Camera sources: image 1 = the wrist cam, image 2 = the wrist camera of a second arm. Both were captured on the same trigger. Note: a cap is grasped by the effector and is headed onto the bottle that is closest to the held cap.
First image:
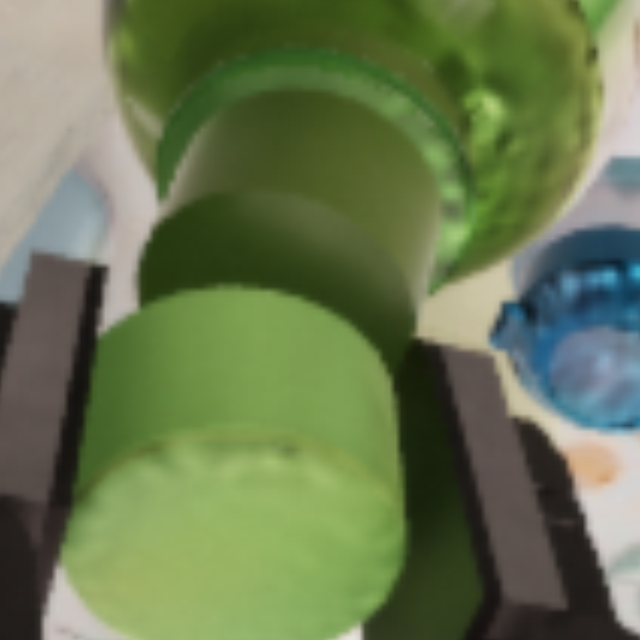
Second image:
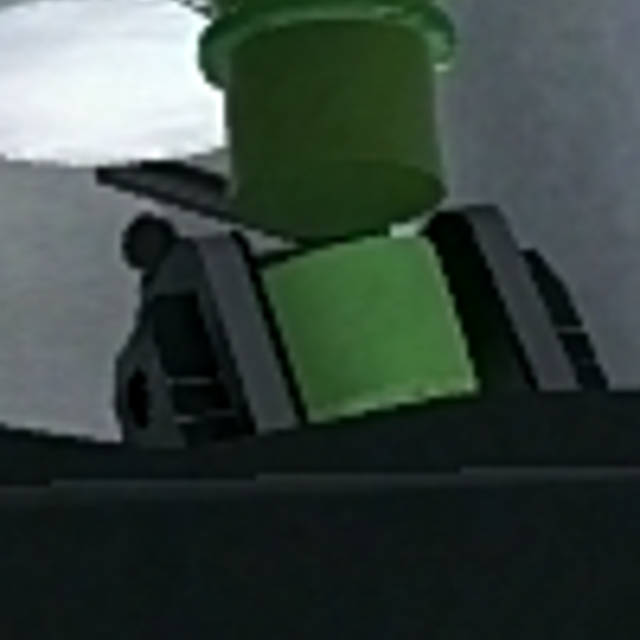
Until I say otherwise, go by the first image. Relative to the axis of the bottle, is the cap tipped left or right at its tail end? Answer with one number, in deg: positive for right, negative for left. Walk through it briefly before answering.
Leading end at [231, 412]
10 mm back along its center line: [231, 493]
If it were straight, that would be at [203, 491]
The difference has a component of 27.4 px right
At about 11.77 px/mm, that's 27.4 / 11.77 = 2.3 mm
Its tail end leans asin(2.3 / 10) = 13° that way, so its leading end points left
Final answer: +13
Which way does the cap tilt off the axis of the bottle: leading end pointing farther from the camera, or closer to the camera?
Farther
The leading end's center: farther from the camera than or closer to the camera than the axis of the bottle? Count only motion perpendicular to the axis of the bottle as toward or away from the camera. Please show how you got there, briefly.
The first image: leading end at [231, 412], bottle at [273, 309]
The second image: leading end at [317, 285], bottle at [337, 199]
Let g be the gap along the axis, d the offset away from the first image's camera, and s the offset to the right in the first image
s ≈ -0.4 mm
In the first image it looks 10.0 mm out along the axis: 0.66 g + 0.75 d = 10.0
In the second image it looks 9.4 mm out along the axis: 0.94 g + 0.3 d + 0.14 s = 9.4
Solving: g = 8.1 mm, d = 6.2 mm
Final answer: Farther
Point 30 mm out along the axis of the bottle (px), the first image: [187, 552]
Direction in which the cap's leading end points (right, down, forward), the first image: [0.04, -0.72, 0.69]
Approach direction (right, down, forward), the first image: [0.28, -0.70, 0.66]
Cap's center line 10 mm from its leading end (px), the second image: [343, 369]
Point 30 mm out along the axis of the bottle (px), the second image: [356, 464]
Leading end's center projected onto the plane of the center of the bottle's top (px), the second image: [312, 216]
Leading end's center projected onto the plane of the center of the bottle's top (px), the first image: [252, 354]
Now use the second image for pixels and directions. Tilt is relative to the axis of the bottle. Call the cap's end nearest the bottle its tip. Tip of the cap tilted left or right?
Left
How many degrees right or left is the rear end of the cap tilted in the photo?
14° right.
